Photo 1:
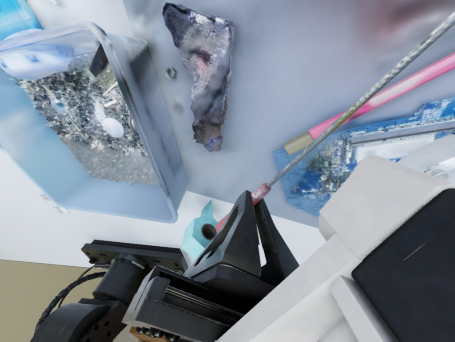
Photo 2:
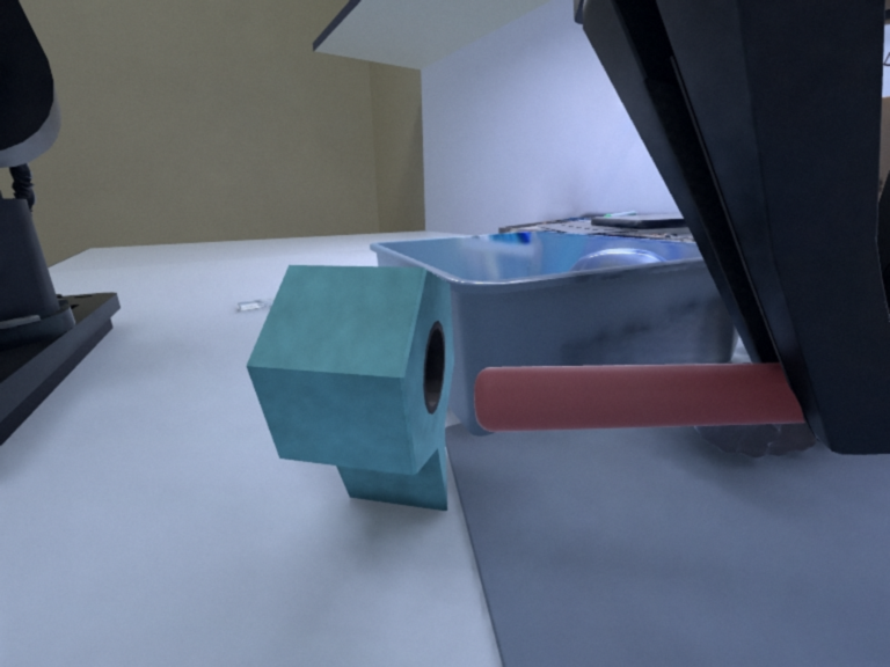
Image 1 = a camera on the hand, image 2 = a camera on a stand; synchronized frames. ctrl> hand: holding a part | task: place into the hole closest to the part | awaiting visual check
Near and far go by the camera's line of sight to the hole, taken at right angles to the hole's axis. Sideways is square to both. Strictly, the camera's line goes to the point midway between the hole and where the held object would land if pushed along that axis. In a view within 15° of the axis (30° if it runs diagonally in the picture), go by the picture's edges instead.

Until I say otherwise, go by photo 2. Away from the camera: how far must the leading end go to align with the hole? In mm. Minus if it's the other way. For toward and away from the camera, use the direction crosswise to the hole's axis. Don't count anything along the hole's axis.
+5.2
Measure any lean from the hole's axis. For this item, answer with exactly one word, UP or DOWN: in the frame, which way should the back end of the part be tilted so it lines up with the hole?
DOWN
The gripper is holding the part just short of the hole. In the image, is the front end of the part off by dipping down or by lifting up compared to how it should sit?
down
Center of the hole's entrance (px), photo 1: [209, 231]
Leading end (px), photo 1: [219, 228]
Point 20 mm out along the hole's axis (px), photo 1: [218, 222]
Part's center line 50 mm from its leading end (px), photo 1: [244, 206]
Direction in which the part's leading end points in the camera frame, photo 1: [-0.48, 0.60, 0.64]
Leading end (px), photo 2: [476, 399]
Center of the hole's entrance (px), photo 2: [435, 367]
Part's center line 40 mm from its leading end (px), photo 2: [715, 396]
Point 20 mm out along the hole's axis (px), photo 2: [535, 374]
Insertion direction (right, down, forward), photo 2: [-0.98, -0.05, 0.21]
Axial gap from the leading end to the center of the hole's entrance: 9.3 mm
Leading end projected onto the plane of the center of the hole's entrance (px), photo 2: [427, 395]
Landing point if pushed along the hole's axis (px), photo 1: [215, 232]
